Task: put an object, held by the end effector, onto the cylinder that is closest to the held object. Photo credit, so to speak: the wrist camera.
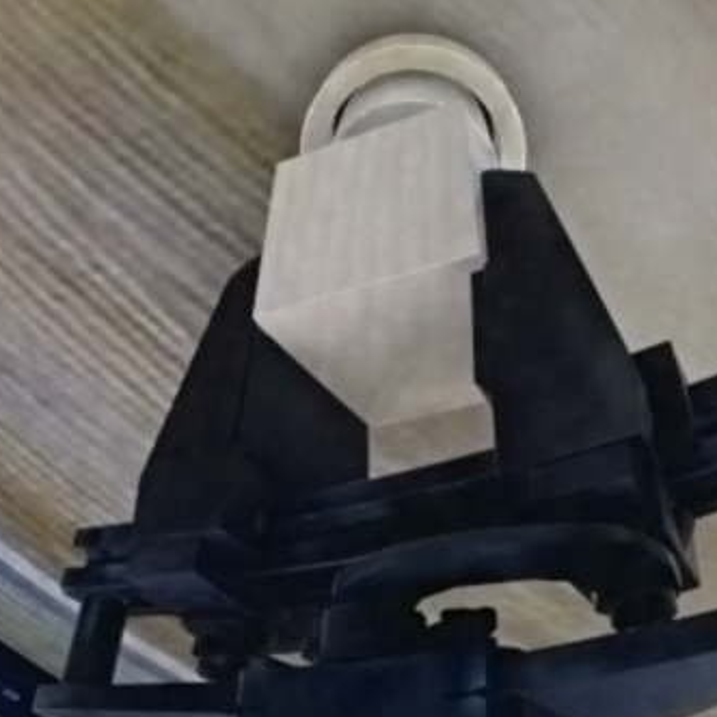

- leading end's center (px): (406, 200)
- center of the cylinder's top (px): (411, 185)
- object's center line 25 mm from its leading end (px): (409, 329)
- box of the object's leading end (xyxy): [275, 96, 525, 283]
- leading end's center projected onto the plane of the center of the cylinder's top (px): (407, 182)
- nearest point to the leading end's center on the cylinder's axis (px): (410, 203)
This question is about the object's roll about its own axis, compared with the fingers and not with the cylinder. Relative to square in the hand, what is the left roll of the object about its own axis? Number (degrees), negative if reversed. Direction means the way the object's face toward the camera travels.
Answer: -4.7
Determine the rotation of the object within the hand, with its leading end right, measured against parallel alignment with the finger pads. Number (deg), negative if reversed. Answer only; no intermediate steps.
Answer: -0.2
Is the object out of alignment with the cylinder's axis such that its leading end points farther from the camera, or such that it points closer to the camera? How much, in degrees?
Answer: closer, 22.6 deg
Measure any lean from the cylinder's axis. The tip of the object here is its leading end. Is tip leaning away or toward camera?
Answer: toward
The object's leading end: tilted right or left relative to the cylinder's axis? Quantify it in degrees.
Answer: left, 2.8 deg
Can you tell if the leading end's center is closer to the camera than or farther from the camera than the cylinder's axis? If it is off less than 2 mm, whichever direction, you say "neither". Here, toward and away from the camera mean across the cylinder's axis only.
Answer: neither
